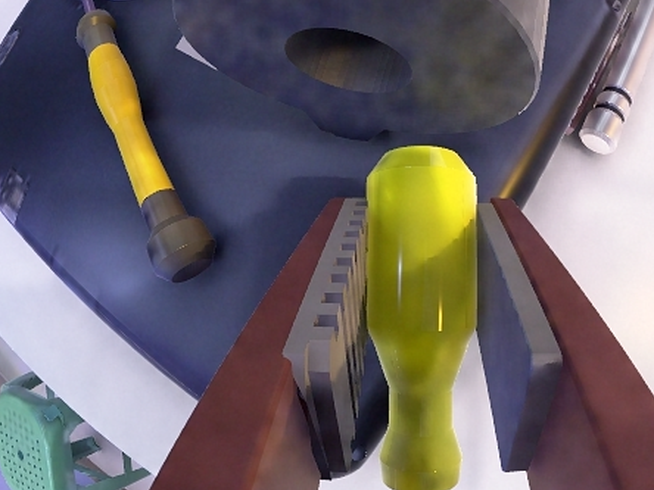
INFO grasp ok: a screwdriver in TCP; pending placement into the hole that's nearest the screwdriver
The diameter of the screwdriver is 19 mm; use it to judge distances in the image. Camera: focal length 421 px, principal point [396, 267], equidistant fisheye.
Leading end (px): [420, 156]
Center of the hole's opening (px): [347, 63]
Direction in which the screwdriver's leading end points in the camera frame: [0.00, -1.00, 0.04]
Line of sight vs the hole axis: 64°
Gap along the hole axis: 9.6 mm
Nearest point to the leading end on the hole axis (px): [331, 117]
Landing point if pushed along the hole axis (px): [432, 108]
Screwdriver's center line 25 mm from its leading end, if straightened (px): [387, 296]
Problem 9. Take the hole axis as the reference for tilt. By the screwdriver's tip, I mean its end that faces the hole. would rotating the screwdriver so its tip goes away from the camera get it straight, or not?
no
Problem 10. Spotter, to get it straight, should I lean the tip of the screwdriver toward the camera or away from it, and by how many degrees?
Toward the camera, 3°
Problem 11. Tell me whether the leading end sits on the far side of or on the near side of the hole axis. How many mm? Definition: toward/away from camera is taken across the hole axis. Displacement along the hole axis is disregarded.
Far side, 9.2 mm
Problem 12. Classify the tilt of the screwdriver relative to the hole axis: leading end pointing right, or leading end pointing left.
Left
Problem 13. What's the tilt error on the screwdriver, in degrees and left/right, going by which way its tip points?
13° left
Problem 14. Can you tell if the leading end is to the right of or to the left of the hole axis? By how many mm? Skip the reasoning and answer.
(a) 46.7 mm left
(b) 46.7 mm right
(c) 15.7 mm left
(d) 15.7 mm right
d
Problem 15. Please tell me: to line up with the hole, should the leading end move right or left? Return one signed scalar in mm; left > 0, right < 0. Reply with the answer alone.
+15.7
